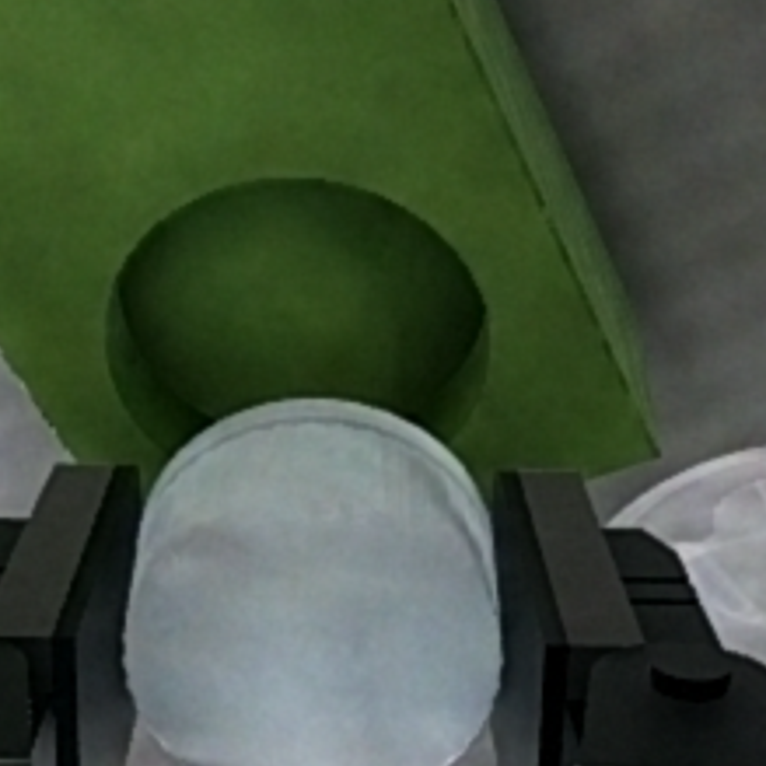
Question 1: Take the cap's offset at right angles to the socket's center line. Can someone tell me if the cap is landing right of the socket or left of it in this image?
It's landing right of it.
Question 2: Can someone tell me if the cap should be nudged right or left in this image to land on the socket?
It should be nudged left.
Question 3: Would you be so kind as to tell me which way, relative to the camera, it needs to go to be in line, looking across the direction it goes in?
Toward the camera
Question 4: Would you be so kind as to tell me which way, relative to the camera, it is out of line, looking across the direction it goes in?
Away from the camera
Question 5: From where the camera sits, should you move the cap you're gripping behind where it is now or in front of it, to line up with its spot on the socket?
In front
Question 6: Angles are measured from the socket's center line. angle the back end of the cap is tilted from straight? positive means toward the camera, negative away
+8°
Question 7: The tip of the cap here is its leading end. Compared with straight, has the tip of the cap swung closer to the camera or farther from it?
farther
